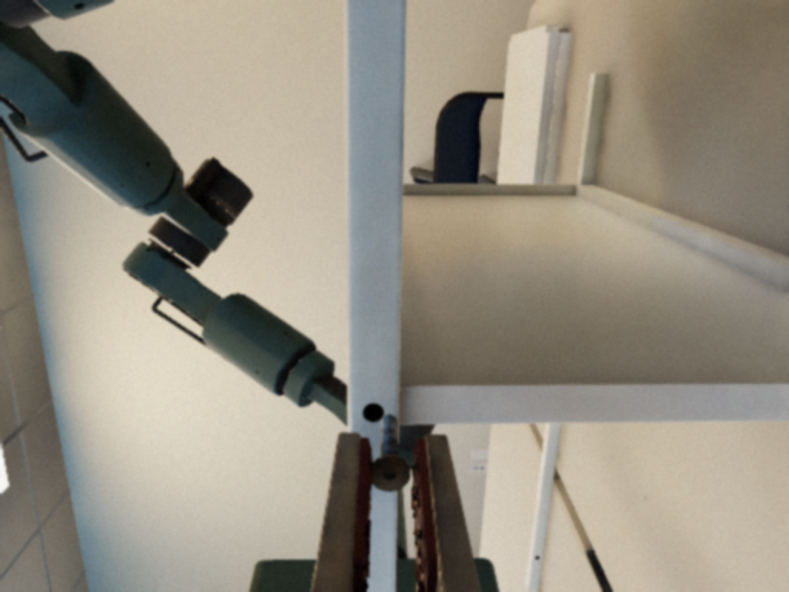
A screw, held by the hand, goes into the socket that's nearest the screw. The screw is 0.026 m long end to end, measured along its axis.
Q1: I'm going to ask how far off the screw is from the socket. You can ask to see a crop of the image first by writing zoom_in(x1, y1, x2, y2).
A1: zoom_in(300, 370, 460, 530)
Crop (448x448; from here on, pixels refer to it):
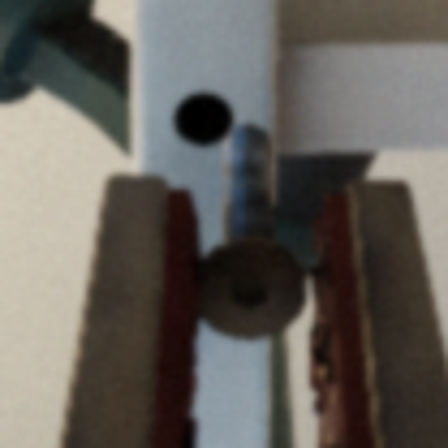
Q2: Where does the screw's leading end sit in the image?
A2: [247, 141]
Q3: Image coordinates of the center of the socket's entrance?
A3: [203, 119]
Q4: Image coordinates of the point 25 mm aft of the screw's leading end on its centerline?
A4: [249, 287]
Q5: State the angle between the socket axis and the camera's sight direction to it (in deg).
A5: 28°
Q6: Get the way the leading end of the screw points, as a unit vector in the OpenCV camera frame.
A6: [-0.02, -0.32, 0.95]
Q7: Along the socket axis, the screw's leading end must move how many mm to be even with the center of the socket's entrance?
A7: 8 mm
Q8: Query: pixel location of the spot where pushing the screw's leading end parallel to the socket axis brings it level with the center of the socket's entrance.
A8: [245, 104]
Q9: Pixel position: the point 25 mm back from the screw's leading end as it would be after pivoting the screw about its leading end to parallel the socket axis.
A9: [252, 281]
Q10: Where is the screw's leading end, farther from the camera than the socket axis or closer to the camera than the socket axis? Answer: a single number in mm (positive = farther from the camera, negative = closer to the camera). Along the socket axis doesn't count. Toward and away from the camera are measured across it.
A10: -2
